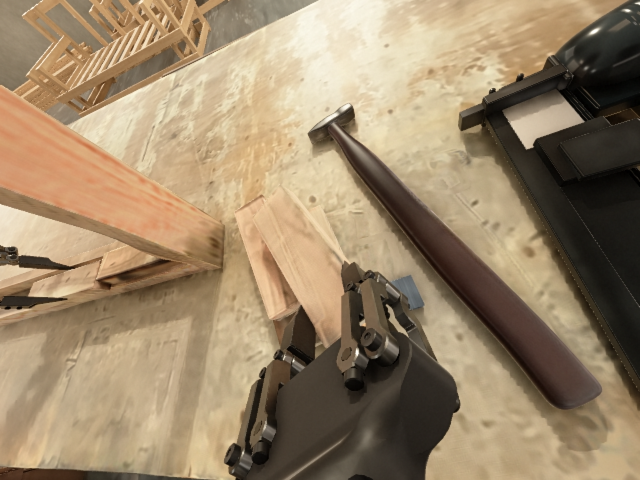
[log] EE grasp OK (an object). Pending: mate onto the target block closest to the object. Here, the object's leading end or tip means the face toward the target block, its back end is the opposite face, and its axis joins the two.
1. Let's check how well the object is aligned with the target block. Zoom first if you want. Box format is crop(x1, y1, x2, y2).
crop(180, 110, 420, 350)
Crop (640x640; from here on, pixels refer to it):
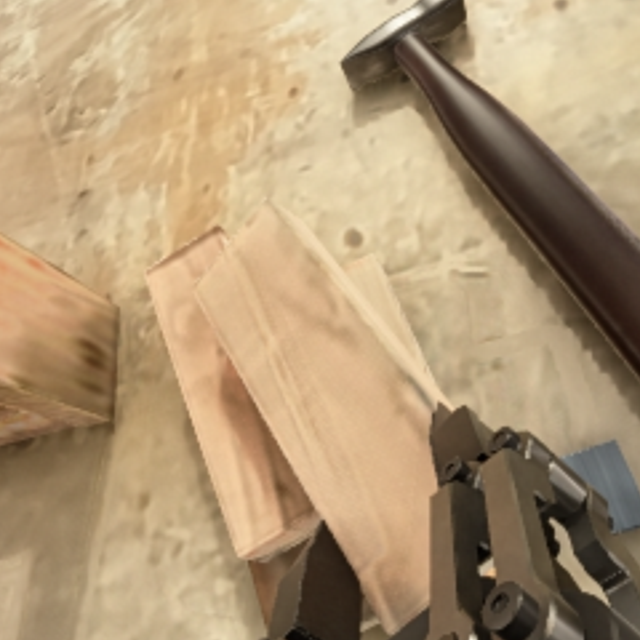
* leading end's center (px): [353, 390]
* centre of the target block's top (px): [384, 411]
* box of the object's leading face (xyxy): [228, 220, 547, 625]
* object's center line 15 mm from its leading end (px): [330, 382]
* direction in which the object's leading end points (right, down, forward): [0.52, 0.24, 0.82]
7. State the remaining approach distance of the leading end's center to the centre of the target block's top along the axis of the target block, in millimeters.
Hard to tell at this size: probably 32 to 58 mm. A closer look would help.
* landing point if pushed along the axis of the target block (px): [382, 416]
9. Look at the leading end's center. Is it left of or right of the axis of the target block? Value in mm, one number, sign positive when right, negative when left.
-1.2
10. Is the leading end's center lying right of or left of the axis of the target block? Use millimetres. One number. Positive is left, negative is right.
1.2
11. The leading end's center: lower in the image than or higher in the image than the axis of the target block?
lower
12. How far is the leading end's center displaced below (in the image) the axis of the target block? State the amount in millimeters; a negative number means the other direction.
2.3
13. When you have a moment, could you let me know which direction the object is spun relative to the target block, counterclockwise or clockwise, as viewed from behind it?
Counterclockwise
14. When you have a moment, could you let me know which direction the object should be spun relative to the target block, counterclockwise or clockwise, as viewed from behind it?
Clockwise
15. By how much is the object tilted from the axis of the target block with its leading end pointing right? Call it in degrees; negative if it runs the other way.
14
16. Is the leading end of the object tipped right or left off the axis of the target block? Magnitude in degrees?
14° right
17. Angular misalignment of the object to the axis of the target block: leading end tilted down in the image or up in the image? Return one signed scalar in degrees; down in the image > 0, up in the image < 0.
-7
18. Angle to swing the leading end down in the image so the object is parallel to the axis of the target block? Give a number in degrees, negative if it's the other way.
7
